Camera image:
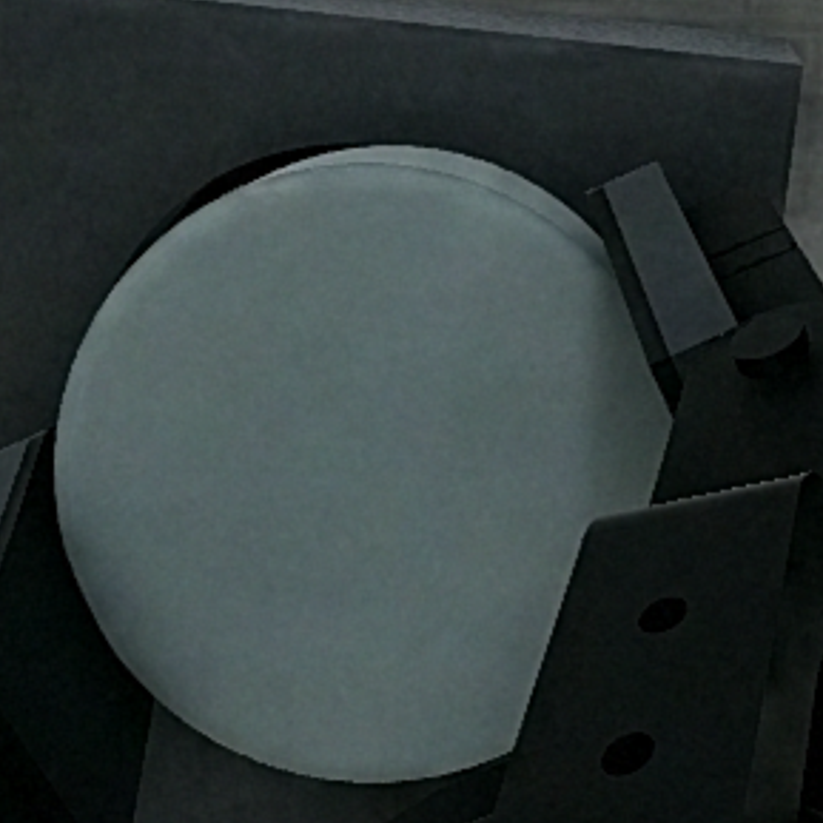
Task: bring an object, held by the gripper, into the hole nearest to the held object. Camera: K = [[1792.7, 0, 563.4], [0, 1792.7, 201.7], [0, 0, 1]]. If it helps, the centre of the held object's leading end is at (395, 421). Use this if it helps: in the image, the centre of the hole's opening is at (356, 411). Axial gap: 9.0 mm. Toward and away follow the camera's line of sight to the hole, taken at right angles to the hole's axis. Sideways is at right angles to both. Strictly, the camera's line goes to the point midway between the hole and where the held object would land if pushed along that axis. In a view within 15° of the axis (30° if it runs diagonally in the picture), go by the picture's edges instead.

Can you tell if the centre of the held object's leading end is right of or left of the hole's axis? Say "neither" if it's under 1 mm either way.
Right
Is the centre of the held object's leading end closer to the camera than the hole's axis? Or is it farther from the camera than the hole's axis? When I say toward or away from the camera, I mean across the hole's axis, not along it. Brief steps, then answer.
Leading end at (395, 421), hole at (356, 411)
Gap along the axis ≈ 9.0 mm
Pushed straight in, it lands at (408, 393)
Its miss has a component of 39.8 px closer to the camera
Scale that way ≈ 9.7 px/mm
Offset = 39.8 / 9.7 = 4.1 mm
Answer: Closer
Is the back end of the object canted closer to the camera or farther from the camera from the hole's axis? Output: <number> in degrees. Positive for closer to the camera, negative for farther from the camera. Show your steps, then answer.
If it were straight, the object would be seen about 20° from end-on
It's seen about 14° from end-on
Its back end leans 20 - 14 = 6° closer to the camera, so its leading end points farther from the camera
Answer: +6
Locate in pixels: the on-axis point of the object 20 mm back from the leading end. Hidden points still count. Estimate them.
(370, 474)
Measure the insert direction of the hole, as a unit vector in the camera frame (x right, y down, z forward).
[0.05, -0.19, 0.98]
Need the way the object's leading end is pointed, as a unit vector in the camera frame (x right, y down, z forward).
[0.01, -0.10, 1.00]
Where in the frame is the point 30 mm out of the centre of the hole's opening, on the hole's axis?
(296, 522)
